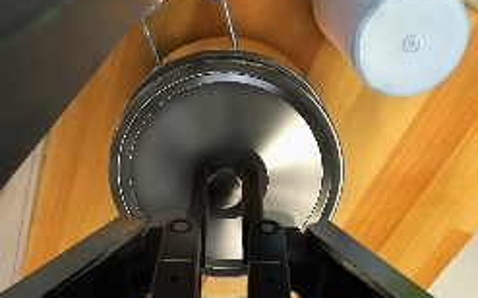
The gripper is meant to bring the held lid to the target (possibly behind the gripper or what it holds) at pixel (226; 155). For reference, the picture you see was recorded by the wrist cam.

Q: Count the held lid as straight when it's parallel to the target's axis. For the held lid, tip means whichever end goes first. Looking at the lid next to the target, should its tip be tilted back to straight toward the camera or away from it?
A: Its tip should be tilted back toward the camera.
